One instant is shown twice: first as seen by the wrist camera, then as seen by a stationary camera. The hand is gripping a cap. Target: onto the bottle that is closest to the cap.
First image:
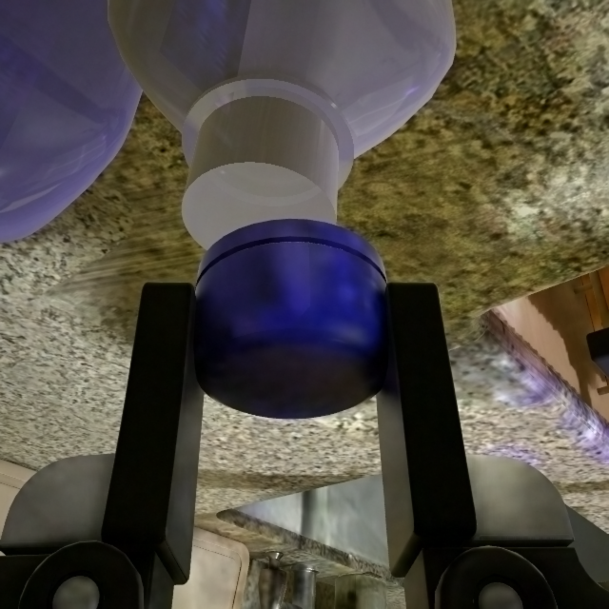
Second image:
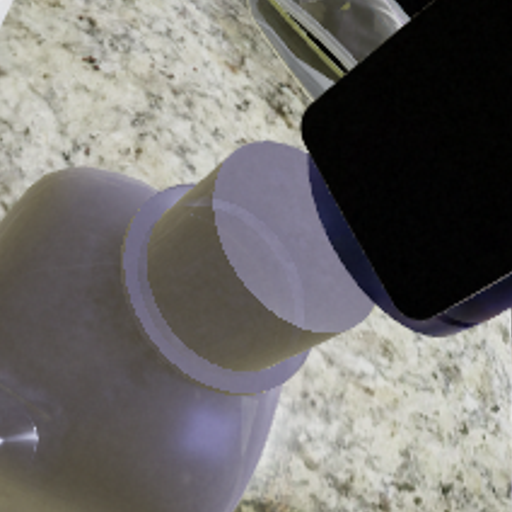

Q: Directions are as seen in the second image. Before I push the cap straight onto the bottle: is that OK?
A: No. Tilt the cap's rear end 2.2° up in the image and 4.4° closer to the camera, pivoting on its leading end. Move the cap 5 mm up in the image and 5 mm closer to the camera. Then push it straight on.
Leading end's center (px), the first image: [291, 281]
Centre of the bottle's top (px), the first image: [258, 221]
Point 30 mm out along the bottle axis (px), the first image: [236, 378]
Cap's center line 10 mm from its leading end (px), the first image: [292, 332]
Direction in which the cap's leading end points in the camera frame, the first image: [-0.02, -0.83, 0.56]
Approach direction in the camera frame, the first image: [0.06, -0.81, 0.58]
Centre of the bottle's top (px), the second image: [304, 232]
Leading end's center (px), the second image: [400, 218]
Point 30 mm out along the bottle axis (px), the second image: [496, 92]
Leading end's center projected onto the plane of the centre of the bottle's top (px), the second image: [350, 251]
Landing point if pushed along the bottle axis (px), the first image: [295, 239]
